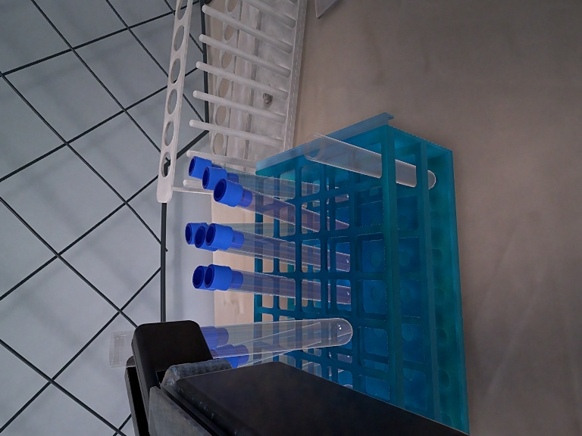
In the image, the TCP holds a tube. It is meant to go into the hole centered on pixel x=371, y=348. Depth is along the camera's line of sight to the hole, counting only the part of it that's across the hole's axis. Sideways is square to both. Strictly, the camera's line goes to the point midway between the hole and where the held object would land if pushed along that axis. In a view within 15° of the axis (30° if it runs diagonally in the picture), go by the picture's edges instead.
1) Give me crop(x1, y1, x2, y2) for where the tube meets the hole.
crop(200, 220, 390, 410)
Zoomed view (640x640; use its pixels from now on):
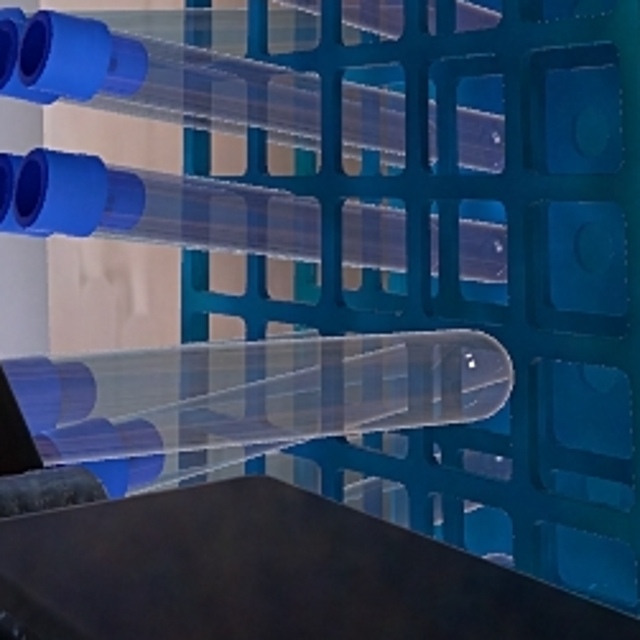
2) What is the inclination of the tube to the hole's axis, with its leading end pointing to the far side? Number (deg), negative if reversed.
-8
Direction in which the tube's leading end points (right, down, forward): [0.85, 0.09, 0.51]
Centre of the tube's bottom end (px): (503, 372)
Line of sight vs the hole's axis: 40 degrees
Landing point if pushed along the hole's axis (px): (563, 363)
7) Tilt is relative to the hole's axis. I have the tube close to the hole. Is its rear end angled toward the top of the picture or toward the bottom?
Top
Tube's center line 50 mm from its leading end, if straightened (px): (201, 415)
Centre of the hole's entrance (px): (577, 432)
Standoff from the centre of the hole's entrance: 13 mm
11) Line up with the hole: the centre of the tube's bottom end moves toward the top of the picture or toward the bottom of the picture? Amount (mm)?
Down, 9 mm
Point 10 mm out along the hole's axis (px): (530, 441)
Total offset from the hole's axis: 9 mm
